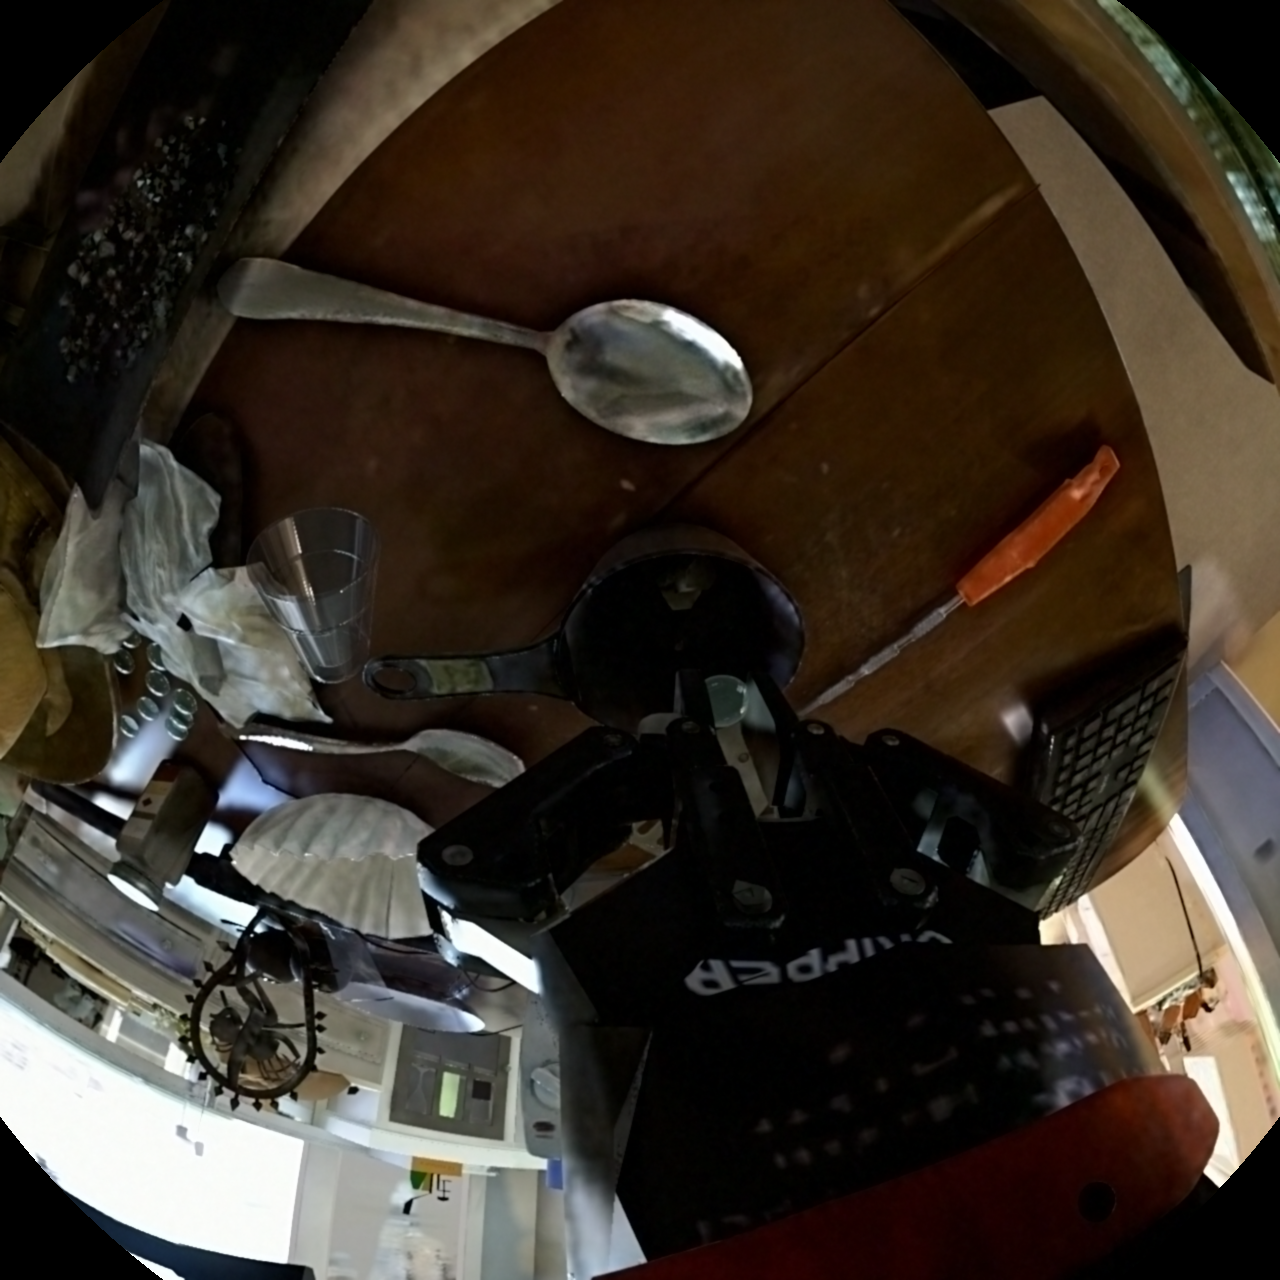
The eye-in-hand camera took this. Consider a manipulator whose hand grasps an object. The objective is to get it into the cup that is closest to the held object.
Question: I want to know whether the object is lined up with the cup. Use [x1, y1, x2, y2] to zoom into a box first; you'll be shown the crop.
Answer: [360, 300, 890, 830]
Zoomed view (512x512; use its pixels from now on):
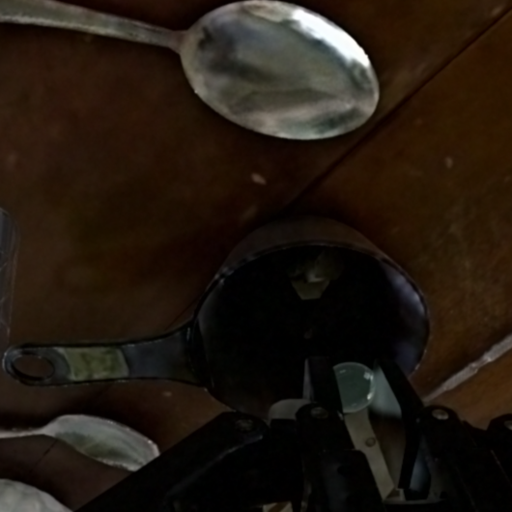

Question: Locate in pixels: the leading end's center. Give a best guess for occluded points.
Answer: [347, 381]

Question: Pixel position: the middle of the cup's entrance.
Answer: [311, 347]

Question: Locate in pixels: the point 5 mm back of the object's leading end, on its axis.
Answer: [349, 391]

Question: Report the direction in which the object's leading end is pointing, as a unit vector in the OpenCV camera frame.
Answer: [0.00, -0.56, 0.83]

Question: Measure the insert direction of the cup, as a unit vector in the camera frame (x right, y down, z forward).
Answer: [-0.01, -0.60, 0.80]

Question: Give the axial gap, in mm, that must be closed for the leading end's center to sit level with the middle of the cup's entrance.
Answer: 21.6 mm

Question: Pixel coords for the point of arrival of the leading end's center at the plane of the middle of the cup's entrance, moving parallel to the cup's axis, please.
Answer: [339, 340]

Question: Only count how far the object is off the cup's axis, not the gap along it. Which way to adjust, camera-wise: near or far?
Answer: Far.

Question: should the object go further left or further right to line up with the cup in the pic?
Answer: further left

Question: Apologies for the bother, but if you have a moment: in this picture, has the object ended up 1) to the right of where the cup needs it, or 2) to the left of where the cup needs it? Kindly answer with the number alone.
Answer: 1
